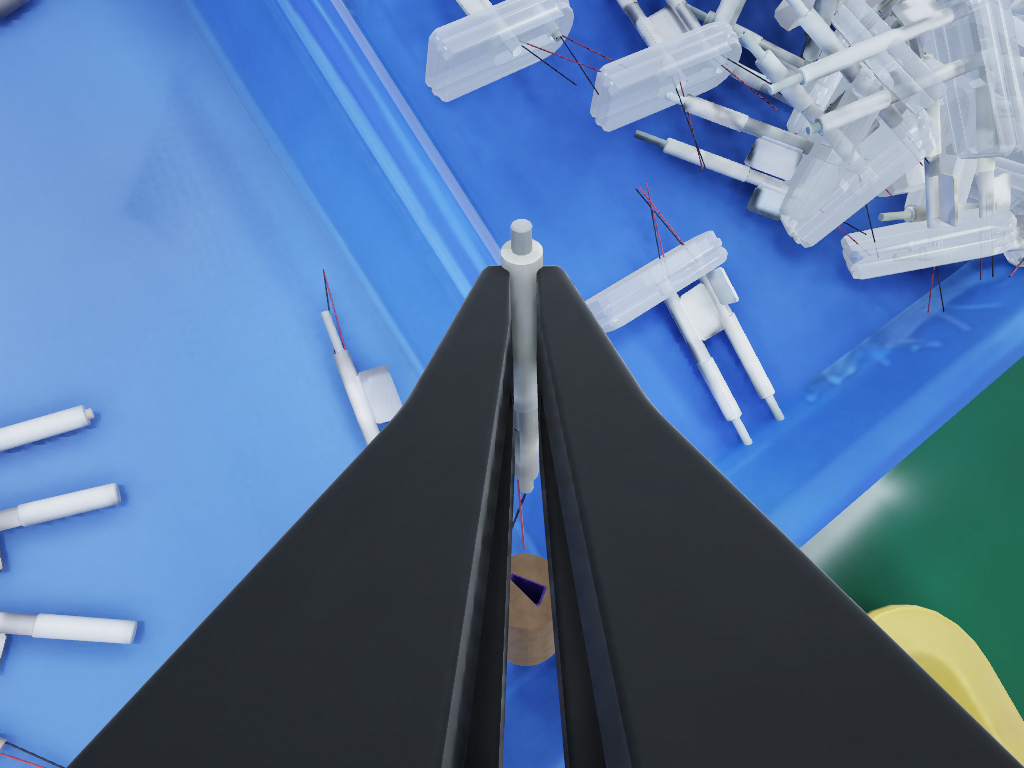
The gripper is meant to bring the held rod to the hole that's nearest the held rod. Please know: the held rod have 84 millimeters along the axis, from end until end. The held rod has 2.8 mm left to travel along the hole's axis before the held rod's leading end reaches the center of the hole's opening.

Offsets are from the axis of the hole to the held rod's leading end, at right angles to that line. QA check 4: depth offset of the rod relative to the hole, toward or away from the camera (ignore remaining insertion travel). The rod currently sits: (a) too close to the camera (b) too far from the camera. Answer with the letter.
b
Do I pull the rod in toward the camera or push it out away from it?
Pull it in toward the camera, 8.3 mm.
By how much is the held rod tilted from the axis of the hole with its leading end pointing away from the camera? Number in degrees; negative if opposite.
+0.9
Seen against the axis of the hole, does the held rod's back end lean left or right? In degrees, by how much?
0.2 degrees right
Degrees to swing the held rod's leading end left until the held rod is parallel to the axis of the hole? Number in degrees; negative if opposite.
-0.2
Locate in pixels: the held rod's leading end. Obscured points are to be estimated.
(515,545)
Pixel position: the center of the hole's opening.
(525,589)
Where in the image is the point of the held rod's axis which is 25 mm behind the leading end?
(512,481)
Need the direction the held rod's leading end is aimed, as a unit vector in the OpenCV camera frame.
[0.03, 0.64, 0.77]
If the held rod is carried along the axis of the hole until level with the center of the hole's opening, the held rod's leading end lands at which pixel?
(515,552)
